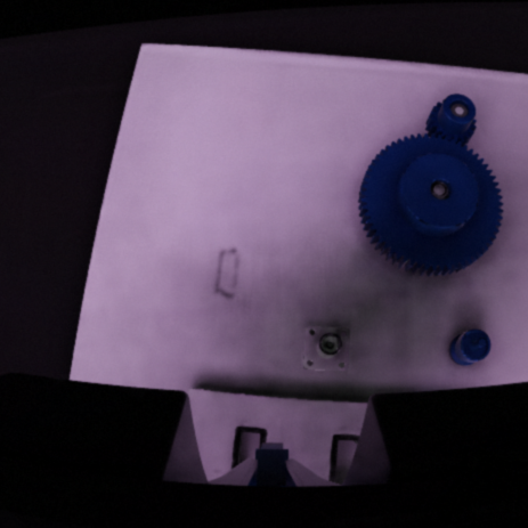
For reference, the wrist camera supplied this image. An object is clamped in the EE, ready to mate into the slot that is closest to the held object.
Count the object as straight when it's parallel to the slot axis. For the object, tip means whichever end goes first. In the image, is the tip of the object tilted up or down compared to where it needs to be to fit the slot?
up

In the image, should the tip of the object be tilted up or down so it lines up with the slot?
down

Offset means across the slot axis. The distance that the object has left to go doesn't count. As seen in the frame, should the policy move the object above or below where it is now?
Above

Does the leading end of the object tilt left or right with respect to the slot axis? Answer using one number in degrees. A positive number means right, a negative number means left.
0

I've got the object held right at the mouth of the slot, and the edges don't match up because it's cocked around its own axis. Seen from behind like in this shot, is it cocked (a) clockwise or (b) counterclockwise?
b

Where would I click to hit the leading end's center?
[272, 470]

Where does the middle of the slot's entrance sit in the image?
[248, 457]

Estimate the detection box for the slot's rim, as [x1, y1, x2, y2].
[235, 431, 260, 483]

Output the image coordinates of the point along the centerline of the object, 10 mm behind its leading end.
[271, 481]

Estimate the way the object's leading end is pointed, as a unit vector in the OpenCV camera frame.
[0.01, 0.26, 0.97]

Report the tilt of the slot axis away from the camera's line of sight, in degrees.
5

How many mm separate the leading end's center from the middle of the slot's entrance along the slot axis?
Can't tell exactly from nearly end-on: roughly 24 to 47 mm. A look from the side would help.

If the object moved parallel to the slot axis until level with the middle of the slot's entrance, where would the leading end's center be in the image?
[273, 460]

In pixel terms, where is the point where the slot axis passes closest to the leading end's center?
[242, 466]
